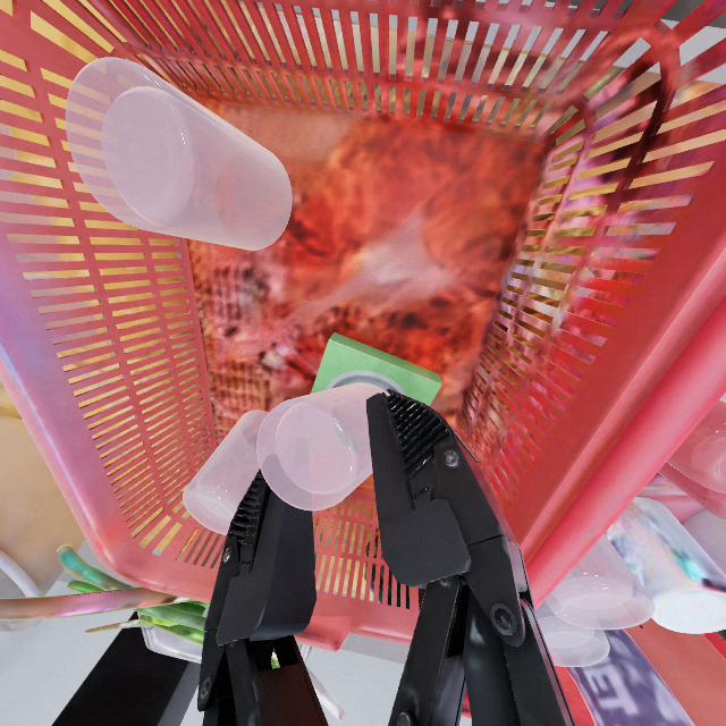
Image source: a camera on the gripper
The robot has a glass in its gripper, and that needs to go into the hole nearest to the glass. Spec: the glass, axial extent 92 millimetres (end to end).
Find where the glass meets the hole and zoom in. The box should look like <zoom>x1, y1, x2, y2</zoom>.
<zoom>220, 290, 550, 620</zoom>
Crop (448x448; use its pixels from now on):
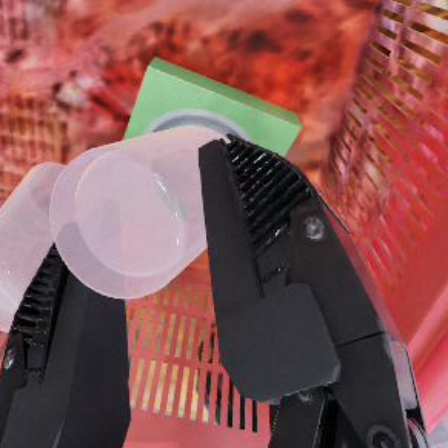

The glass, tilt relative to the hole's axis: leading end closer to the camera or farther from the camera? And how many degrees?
Farther, 24°

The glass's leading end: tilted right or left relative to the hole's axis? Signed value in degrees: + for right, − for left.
17
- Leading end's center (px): (197, 175)
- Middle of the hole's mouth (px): (198, 159)
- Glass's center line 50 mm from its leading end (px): (161, 194)
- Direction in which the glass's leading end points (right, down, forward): [0.34, 0.06, 0.94]
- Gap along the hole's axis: 16.8 mm
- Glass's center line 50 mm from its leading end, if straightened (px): (186, 243)
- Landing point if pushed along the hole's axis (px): (200, 160)
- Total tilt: 29°
